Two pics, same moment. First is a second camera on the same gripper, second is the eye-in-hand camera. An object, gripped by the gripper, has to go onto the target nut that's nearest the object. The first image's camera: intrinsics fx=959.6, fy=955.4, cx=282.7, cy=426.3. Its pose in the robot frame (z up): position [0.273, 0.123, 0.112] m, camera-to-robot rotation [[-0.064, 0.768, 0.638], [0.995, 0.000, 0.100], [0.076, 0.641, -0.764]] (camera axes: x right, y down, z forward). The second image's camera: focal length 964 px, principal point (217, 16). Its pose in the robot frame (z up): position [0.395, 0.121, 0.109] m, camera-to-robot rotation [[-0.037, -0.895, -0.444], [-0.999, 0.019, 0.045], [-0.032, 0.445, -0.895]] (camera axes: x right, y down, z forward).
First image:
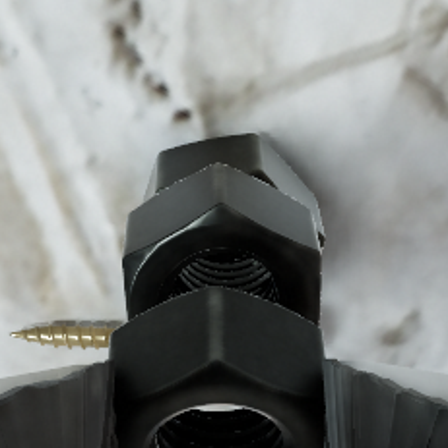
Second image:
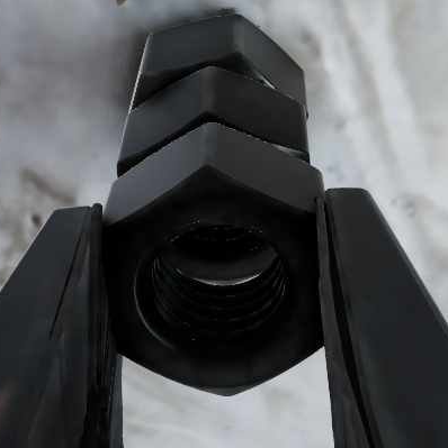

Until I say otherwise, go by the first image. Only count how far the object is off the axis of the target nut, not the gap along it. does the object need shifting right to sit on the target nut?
yes
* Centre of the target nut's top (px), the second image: (216, 209)
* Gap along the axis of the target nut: 6 mm
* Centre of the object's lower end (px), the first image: (218, 365)
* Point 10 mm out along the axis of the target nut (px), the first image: (227, 365)
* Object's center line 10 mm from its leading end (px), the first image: (219, 439)

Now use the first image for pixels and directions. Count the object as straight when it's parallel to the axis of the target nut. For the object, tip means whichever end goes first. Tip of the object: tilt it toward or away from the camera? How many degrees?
Away, 10°
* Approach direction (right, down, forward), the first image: [-0.08, -0.64, 0.76]
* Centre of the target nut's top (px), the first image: (224, 310)
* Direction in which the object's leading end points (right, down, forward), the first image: [-0.06, -0.76, 0.64]
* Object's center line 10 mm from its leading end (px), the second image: (218, 280)
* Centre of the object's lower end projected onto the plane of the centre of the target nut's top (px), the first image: (216, 331)
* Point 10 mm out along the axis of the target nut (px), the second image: (213, 272)
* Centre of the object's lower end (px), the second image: (220, 226)

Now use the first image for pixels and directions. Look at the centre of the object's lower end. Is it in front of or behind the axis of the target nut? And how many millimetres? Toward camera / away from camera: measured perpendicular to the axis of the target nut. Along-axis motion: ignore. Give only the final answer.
Behind, 3 mm
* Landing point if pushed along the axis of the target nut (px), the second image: (222, 189)
